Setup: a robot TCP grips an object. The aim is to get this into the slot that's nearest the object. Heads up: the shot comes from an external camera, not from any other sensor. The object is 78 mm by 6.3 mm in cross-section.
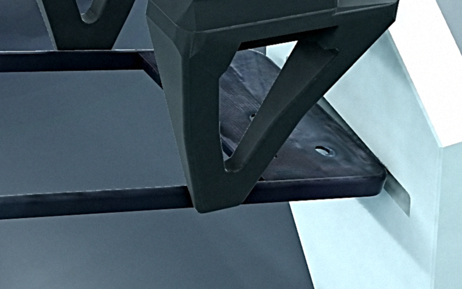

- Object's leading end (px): (323, 118)
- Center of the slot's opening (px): (345, 133)
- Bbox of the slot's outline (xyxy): [285, 53, 410, 218]
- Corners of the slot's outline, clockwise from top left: (286, 53), (410, 195), (409, 218), (285, 75)
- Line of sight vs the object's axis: 52.5°
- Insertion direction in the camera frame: [0.88, -0.27, 0.39]
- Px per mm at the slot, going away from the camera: 1.3
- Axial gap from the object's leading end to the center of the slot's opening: 3.9 mm
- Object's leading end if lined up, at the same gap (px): (334, 136)
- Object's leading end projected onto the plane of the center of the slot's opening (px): (335, 115)
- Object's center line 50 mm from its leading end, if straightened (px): (173, 162)
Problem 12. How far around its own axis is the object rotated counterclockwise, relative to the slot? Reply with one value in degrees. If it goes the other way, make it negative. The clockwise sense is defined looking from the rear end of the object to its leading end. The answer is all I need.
0.8
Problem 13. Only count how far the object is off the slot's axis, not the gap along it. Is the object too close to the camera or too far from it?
Too far
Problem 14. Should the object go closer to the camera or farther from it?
Closer
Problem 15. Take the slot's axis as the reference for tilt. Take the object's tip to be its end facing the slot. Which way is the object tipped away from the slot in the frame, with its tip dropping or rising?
dropping
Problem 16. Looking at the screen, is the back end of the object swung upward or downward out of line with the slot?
upward
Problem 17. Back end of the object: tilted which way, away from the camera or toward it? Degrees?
Toward the camera, 15.7°
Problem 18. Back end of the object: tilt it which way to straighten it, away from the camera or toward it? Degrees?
Away from the camera, 15.7°
